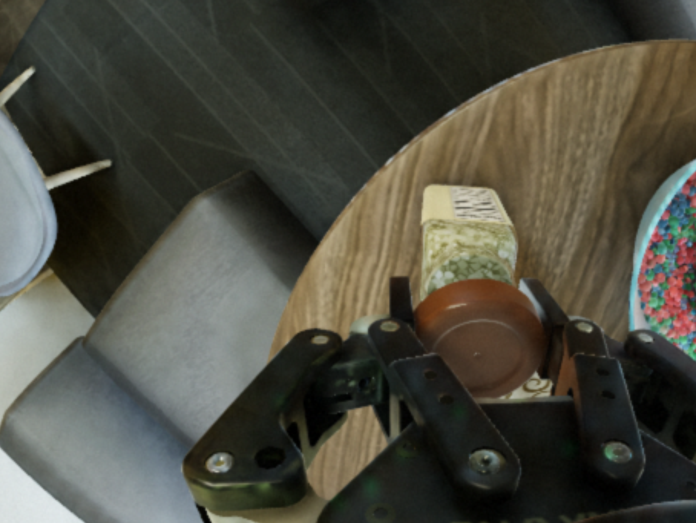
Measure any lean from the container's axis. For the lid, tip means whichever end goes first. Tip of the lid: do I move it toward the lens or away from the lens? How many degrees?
Away from the lens, 8°
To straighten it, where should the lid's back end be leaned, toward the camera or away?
It should be leaned toward the camera.
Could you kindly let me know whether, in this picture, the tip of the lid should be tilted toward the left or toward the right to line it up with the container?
The tip should be tilted toward the right.
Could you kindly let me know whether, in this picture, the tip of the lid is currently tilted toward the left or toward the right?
The tip is tilted toward the left.
